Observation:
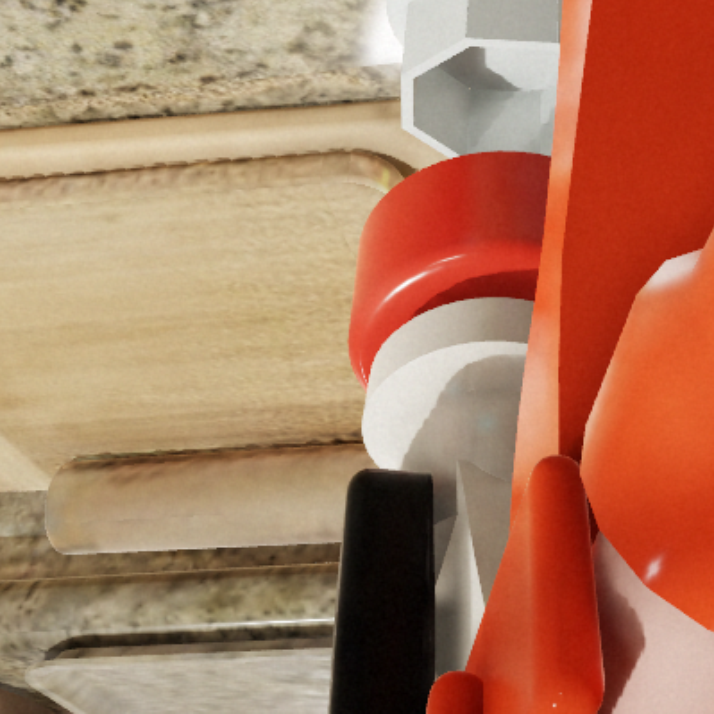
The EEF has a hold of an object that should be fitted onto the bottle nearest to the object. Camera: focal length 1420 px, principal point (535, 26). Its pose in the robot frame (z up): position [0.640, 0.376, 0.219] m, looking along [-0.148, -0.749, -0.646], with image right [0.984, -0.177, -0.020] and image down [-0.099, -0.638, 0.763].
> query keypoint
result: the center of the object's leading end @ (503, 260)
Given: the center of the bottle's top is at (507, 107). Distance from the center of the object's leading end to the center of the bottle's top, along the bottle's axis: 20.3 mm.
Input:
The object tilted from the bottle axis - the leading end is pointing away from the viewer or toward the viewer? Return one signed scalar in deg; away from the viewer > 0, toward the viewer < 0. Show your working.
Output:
If it were straight, the object would be seen about 59° from end-on
It's seen about 45° from end-on
Its rear end leans 59 - 45 = 14° toward the viewer, so its leading end points away from the viewer
=> +14
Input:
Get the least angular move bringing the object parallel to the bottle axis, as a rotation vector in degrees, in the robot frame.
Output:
[13, -5, 0]
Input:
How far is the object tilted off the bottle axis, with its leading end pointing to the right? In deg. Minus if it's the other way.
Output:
-2
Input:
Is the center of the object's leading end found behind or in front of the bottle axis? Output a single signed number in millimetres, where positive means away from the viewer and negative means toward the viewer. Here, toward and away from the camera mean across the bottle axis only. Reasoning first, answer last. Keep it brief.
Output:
Leading end at (503, 260), bottle at (507, 107)
Gap along the axis ≈ 20.3 mm
Pushed straight on, it lands at (509, 117)
Its miss has a component of 9.6 px away from the viewer
Scale that way ≈ 4.9 px/mm
Offset = 9.6 / 4.9 = 2.0 mm
=> +2.0
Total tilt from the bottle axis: 14 degrees
